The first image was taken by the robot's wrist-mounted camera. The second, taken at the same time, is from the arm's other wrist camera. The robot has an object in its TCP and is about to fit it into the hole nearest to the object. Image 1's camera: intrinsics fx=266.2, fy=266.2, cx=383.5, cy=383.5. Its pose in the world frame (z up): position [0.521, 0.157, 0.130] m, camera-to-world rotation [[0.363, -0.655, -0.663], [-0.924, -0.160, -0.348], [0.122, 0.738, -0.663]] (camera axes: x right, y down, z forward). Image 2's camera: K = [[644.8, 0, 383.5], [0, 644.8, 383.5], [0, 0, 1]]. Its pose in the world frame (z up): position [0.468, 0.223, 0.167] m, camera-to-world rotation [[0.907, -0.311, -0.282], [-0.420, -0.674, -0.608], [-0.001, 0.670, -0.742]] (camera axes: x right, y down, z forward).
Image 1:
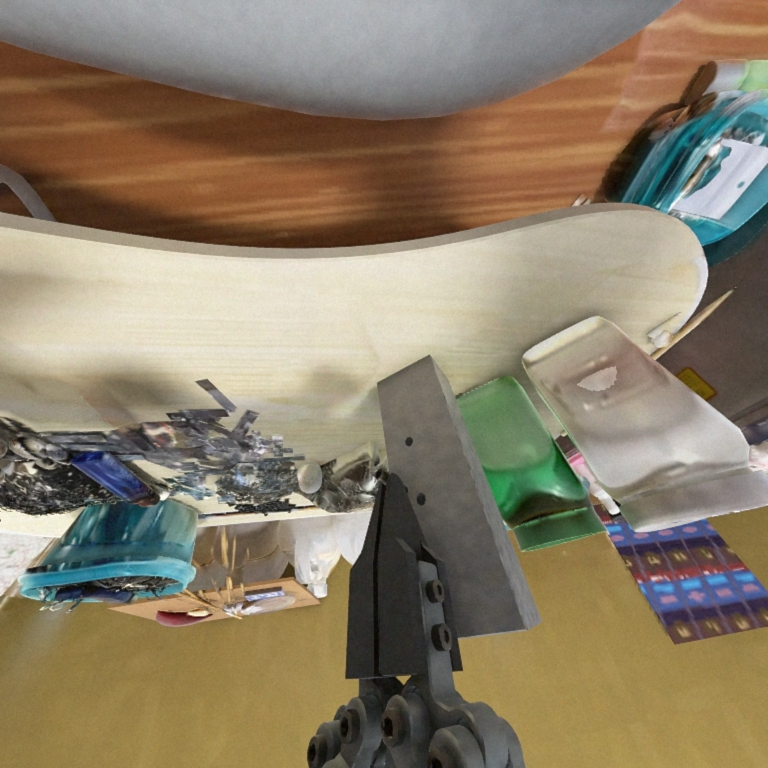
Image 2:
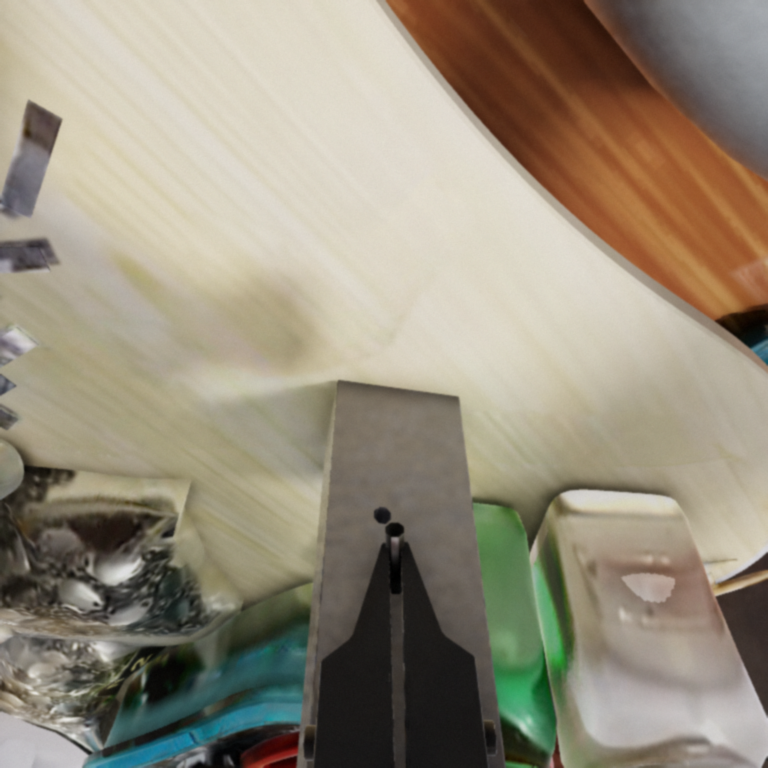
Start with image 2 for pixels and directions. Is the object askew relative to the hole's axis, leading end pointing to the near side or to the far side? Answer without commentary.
Near side
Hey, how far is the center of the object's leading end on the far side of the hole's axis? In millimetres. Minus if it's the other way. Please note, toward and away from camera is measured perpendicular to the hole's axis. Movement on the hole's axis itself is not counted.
0
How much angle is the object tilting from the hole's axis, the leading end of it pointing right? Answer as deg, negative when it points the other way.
16
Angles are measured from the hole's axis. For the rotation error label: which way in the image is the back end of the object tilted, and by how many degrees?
Left, 16°
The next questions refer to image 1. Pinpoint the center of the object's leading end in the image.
(404,491)
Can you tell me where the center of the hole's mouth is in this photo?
(421,499)
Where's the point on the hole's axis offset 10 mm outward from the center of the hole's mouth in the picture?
(411,494)
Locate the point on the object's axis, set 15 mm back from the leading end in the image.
(381,475)
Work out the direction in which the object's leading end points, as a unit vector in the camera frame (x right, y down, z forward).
[0.71, 0.60, 0.37]
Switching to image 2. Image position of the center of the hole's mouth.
(382,621)
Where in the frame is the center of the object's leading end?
(395,586)
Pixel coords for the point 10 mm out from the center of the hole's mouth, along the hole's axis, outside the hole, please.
(389,600)
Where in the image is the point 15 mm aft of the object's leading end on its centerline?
(394,534)
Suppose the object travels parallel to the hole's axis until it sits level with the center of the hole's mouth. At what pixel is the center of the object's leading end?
(382,621)
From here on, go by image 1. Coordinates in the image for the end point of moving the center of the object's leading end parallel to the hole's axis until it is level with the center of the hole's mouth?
(421,499)
